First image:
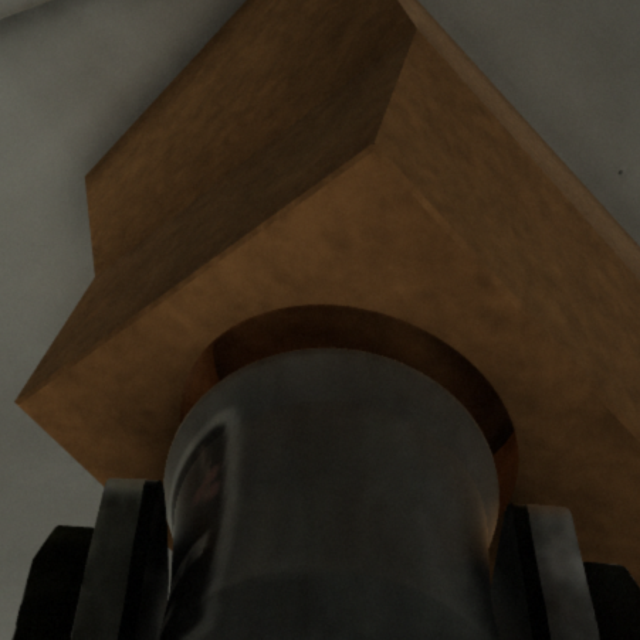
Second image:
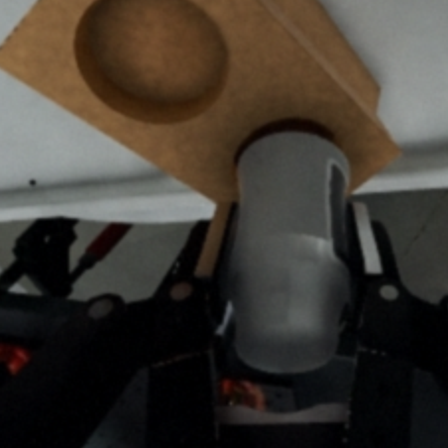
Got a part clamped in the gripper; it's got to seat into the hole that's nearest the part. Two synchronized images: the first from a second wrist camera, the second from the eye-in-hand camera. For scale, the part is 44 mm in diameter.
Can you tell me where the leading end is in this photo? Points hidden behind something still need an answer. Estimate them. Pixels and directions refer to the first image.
[327, 491]
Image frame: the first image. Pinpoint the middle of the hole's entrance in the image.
[342, 445]
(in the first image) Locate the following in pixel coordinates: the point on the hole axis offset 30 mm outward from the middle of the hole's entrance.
[295, 605]
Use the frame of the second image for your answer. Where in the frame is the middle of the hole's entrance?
[289, 167]
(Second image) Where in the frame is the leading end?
[294, 173]
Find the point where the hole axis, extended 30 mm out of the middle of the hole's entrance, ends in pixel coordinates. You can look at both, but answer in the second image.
[302, 216]
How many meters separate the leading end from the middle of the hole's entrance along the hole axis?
0.0071 m
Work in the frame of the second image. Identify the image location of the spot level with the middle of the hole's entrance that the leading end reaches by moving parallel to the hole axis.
[291, 163]
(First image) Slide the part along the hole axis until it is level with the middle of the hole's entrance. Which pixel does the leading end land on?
[337, 457]
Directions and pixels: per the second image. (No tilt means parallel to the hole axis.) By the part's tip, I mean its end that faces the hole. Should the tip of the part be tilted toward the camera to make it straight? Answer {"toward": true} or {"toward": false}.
{"toward": false}
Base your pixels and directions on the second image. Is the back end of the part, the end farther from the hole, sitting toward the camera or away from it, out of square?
Away from it
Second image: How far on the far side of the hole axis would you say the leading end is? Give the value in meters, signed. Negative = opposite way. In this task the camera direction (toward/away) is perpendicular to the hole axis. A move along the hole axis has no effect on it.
-0.0021
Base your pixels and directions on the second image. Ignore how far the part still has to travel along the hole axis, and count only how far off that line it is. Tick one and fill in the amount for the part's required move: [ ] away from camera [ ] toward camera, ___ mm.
Away from camera, 2.1 mm
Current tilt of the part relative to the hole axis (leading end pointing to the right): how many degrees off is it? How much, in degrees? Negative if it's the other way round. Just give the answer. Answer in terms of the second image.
12.6
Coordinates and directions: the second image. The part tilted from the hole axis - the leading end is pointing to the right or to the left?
right
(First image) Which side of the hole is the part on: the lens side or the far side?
the far side
